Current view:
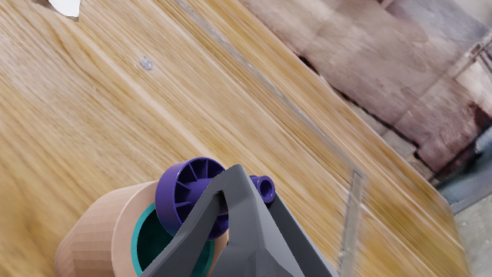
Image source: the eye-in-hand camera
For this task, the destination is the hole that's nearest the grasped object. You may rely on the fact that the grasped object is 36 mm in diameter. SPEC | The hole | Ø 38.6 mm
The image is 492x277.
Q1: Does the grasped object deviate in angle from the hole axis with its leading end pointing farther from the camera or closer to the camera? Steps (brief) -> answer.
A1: Leading end at (184, 201)
30 mm back along its center line: (230, 194)
If it were straight, that would be at (226, 195)
The difference has a component of 4.2 px farther from the camera
At about 1.89 px/mm, that's 4.2 / 1.89 = 2.2 mm
Its back end leans asin(2.2 / 30) = 4° that way, so its leading end points closer to the camera
So: closer
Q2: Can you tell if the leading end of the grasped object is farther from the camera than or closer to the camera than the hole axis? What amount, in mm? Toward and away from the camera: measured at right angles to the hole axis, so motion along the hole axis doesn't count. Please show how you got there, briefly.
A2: Leading end at (184, 201), hole at (175, 245)
Gap along the axis ≈ 4.1 mm
Pushed straight in, it lands at (179, 202)
Its miss has a component of 6.1 px farther from the camera
Scale that way ≈ 1.86 px/mm
Offset = 6.1 / 1.86 = 3.3 mm
So: farther, 3.3 mm
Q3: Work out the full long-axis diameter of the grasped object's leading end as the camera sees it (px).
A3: 76 px
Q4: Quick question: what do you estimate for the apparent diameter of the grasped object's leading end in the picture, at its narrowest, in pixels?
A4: 60 px
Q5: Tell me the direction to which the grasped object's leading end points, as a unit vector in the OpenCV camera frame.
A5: [-0.72, 0.19, 0.67]
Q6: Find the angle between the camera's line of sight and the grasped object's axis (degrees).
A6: 38°
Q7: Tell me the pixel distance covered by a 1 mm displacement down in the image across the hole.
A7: 2.3
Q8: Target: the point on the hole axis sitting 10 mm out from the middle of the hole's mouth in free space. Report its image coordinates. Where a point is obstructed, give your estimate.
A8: (188, 245)
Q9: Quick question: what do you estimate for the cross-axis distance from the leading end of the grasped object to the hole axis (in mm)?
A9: 19.5 mm
